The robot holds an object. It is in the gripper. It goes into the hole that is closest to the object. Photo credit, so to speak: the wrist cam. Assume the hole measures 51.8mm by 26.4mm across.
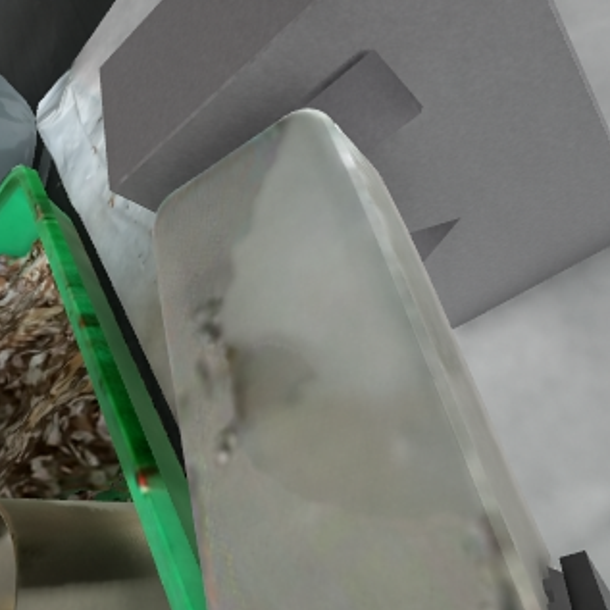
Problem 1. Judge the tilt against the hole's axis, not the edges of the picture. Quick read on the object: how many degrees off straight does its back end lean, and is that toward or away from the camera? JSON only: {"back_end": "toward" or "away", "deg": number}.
{"back_end": "away", "deg": 3}
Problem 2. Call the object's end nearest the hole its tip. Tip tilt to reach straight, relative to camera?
3° away from the camera.
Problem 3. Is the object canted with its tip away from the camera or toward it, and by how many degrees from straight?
Tip toward the camera, 3°
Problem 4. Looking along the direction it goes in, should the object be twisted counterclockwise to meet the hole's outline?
Yes.
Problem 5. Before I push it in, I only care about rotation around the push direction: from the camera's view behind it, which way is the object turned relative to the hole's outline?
Clockwise
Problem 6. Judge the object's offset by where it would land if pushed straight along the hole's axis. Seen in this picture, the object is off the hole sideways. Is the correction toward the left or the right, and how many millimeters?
Toward the right, 13.9 mm
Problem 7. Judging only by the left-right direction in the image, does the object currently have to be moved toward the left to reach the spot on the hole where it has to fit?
No
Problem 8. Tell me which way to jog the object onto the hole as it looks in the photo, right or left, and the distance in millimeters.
Right, 13.9 millimeters
